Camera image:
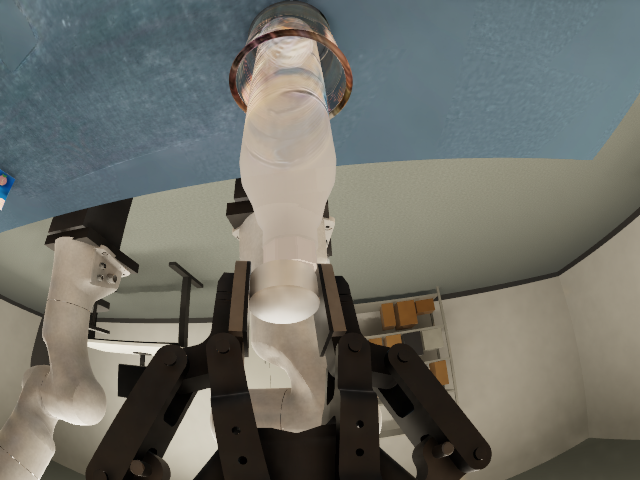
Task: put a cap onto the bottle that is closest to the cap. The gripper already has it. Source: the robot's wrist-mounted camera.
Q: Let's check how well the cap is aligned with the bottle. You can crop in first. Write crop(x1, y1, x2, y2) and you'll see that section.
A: crop(240, 240, 350, 350)
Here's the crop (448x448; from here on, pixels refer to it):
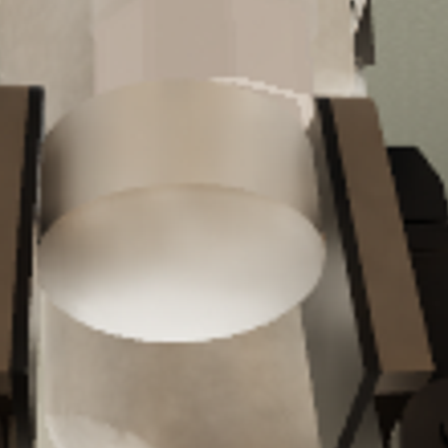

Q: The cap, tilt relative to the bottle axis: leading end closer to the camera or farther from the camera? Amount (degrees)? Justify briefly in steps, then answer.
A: If it were straight, the cap would be seen about 70° from end-on
It's seen about 53° from end-on
Its tail end leans 70 - 53 = 17° closer to the camera, so its leading end points farther from the camera
Final answer: farther, 17°

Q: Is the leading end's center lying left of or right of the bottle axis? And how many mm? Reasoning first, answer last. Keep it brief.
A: Leading end at [175, 169], bottle at [208, 123]
Gap along the axis ≈ 4.4 mm
Pushed straight on, it lands at [174, 132]
Its miss has a component of 34.8 px left
Scale that way ≈ 9.0 px/mm
Offset = 34.8 / 9.0 = 3.9 mm
Final answer: left, 3.9 mm

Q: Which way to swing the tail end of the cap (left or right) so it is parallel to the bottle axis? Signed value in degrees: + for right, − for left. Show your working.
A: Leading end at [175, 169]
10 mm back along its center line: [178, 245]
If it were straight, that would be at [179, 256]
The difference has a component of 0.8 px right
At about 9.4 px/mm, that's 0.8 / 9.4 = 0.1 mm
Its tail end leans asin(0.1 / 10) = 1° that way, so its leading end points left
Final answer: -1

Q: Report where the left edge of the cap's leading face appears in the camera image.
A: [38, 174]

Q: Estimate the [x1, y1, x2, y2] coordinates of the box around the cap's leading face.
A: [38, 79, 312, 244]

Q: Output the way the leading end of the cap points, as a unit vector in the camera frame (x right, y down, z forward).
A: [-0.11, -0.71, 0.70]

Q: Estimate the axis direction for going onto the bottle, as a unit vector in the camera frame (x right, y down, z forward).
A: [-0.08, -0.88, 0.46]

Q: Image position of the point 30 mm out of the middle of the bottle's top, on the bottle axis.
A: [223, 394]
